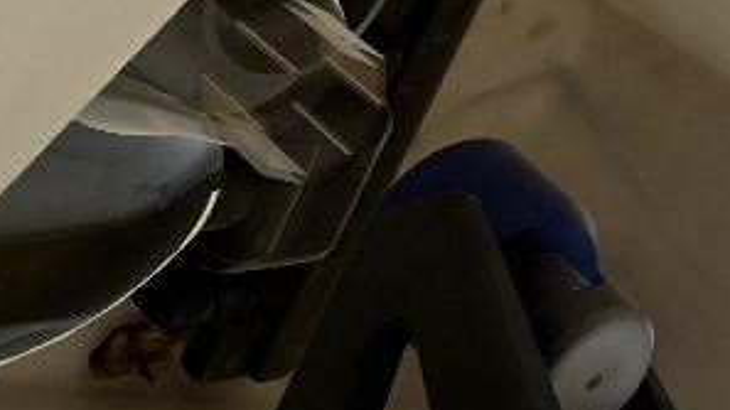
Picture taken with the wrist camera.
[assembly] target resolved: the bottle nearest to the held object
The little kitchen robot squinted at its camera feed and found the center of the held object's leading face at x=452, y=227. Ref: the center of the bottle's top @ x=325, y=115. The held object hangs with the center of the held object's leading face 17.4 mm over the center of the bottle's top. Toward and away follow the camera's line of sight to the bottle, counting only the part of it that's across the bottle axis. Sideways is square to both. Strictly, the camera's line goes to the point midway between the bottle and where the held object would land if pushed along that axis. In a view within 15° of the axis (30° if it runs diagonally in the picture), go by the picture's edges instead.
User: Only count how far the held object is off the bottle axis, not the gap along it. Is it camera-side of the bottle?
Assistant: No.
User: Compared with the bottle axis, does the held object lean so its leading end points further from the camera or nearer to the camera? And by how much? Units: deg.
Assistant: 14° further
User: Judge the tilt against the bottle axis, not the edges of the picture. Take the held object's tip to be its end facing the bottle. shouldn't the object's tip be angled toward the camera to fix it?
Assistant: yes
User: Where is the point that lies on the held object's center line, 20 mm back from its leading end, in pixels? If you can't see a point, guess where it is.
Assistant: x=541, y=324
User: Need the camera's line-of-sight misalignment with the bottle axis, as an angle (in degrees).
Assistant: 54
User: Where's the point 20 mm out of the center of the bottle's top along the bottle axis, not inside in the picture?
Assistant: x=428, y=207
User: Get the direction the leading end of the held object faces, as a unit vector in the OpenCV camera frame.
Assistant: [-0.54, -0.44, 0.72]
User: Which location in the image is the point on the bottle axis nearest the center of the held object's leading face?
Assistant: x=414, y=195
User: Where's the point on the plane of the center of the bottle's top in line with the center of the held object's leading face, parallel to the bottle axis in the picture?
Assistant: x=367, y=152
